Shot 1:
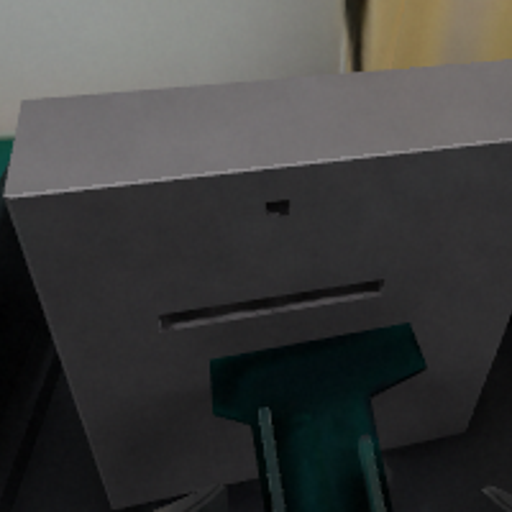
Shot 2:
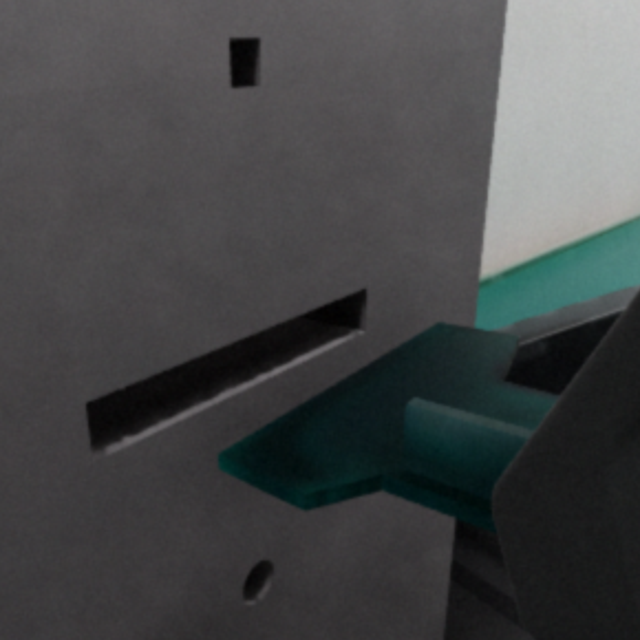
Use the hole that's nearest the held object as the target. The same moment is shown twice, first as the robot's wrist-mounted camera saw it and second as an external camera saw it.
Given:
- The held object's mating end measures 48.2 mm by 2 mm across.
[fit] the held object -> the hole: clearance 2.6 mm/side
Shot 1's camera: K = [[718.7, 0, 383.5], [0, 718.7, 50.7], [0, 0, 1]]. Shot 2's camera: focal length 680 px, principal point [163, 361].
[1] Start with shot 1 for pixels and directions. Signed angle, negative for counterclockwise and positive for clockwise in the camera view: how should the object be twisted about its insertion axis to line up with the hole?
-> 3°

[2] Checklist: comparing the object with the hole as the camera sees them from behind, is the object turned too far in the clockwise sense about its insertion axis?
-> No

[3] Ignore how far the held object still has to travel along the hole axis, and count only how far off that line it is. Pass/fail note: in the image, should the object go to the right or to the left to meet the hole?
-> To the left

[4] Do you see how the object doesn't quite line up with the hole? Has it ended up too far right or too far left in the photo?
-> It's ended up too far right.

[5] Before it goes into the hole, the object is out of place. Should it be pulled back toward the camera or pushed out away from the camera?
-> Pulled back
